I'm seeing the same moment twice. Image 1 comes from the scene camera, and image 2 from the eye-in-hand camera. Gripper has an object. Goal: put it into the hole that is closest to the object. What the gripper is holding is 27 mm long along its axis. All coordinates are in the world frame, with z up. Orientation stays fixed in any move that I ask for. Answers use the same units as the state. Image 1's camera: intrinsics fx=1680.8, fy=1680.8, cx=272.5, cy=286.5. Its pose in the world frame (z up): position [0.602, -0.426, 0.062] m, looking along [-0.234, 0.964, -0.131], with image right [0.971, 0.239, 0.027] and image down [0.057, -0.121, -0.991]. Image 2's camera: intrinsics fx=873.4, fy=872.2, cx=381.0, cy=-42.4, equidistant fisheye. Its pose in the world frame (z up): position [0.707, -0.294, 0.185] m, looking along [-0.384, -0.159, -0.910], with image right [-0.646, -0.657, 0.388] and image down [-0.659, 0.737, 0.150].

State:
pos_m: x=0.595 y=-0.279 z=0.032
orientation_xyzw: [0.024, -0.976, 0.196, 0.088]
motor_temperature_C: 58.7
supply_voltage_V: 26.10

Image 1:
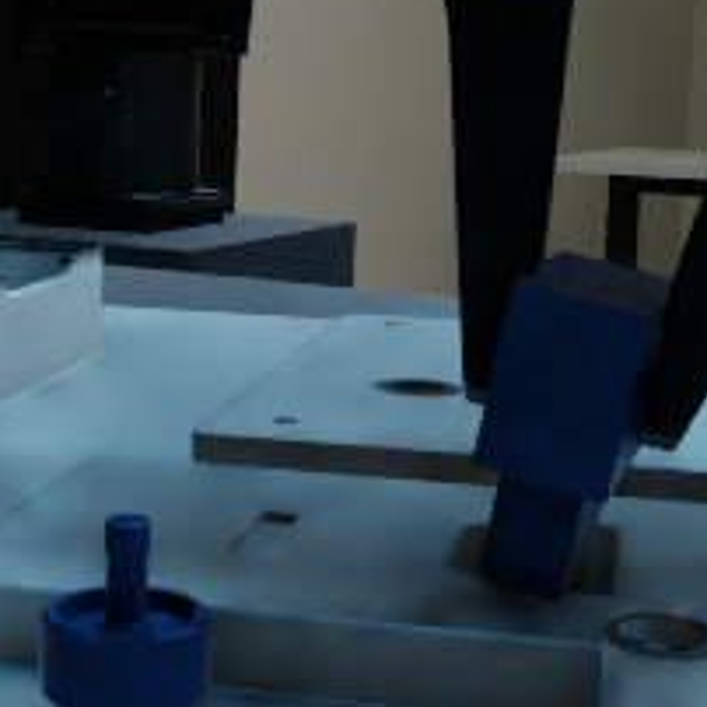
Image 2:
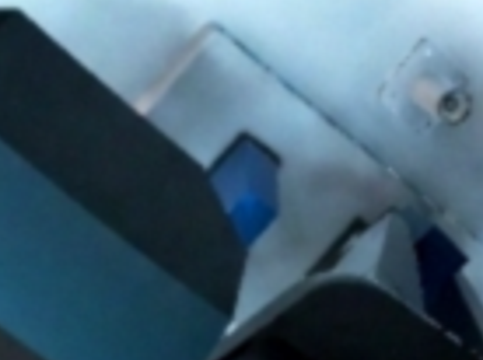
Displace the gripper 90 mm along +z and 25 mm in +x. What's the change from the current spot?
x=0.025 y=0.000 z=0.090
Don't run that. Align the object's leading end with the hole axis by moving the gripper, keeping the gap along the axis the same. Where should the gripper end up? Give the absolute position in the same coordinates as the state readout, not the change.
x=0.594 y=-0.269 z=0.032
